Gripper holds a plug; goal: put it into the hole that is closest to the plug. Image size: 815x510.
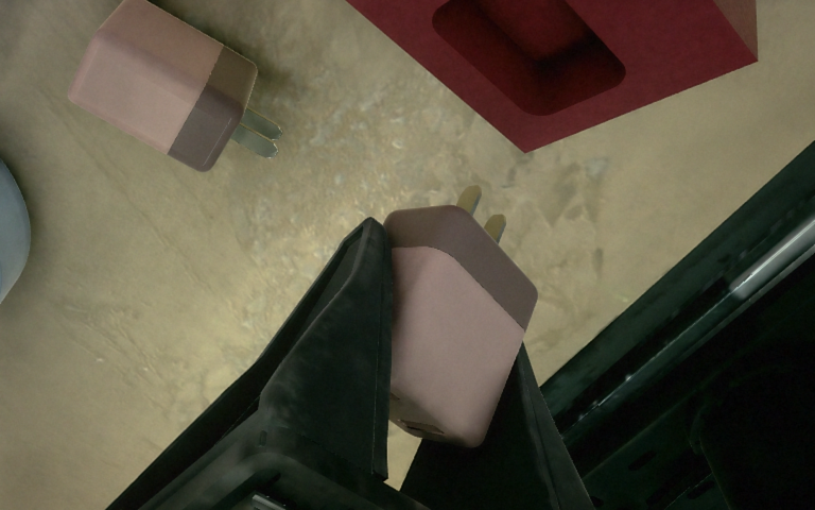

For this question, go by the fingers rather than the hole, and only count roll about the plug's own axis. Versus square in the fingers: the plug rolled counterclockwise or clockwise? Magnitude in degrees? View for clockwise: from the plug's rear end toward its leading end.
Clockwise, 12 degrees
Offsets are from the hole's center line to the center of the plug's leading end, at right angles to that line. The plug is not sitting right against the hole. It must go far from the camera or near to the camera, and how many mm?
Near to the camera, by 32 mm.
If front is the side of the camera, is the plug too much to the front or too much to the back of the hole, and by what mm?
Too much to the back, 32 mm.
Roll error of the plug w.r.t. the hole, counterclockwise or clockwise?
Clockwise
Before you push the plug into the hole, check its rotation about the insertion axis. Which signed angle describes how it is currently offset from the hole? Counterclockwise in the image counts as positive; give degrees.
-7°
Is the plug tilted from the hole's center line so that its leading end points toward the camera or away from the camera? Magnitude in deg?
Toward, 1 degree
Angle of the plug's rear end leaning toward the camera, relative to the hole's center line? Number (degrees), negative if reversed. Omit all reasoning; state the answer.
-1
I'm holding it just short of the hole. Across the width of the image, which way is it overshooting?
To the left.
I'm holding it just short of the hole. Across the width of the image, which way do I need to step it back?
To the right.
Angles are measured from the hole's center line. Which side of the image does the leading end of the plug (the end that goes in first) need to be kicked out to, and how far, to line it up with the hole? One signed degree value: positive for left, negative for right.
11°
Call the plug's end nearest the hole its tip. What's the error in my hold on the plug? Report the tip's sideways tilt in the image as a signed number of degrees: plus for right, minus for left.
11°
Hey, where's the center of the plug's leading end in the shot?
(487, 201)
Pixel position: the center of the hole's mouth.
(529, 48)
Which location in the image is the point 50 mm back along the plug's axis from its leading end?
(417, 366)
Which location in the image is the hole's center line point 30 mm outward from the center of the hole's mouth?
(514, 145)
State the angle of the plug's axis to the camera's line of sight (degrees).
59 degrees
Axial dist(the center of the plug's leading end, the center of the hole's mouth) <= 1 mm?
No
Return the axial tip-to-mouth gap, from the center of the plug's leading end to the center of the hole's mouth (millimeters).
26 mm
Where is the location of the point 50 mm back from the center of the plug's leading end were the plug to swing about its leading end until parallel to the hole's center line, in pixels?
(457, 376)
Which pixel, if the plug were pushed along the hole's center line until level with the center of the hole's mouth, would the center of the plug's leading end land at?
(500, 126)
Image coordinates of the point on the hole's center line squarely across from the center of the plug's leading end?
(516, 130)
